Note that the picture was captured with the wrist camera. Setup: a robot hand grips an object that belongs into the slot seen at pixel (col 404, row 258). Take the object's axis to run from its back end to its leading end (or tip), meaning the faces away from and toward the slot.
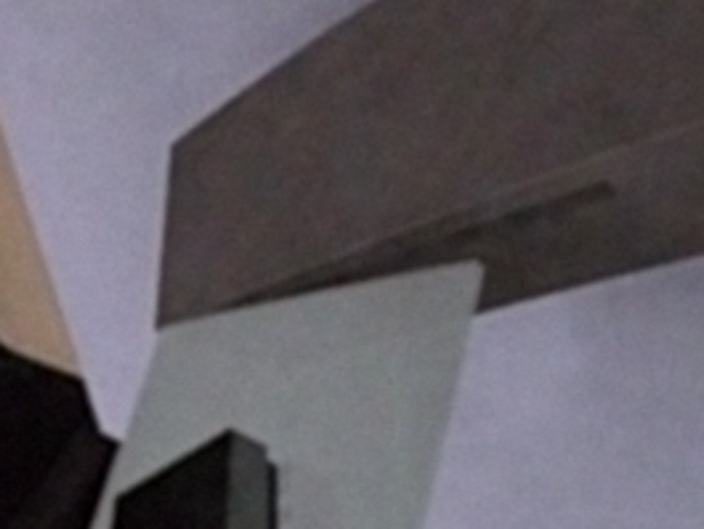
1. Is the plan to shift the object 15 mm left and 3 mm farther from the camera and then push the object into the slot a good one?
Not yet. That move goes the wrong way. Tilt the object's back end 12° right and 3° farther from the camera, pivoting on its leading end. Move the object 15 mm right and 3 mm farther from the camera. Then slide it straight in.
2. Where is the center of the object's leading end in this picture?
(293, 299)
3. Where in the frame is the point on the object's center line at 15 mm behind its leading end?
(262, 403)
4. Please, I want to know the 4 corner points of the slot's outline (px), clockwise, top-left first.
(242, 311), (604, 180), (621, 194), (262, 318)
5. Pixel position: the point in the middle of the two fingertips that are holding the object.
(222, 497)
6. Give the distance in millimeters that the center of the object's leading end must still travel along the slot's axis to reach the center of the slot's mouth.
8 mm
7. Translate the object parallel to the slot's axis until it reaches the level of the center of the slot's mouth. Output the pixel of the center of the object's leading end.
(294, 246)
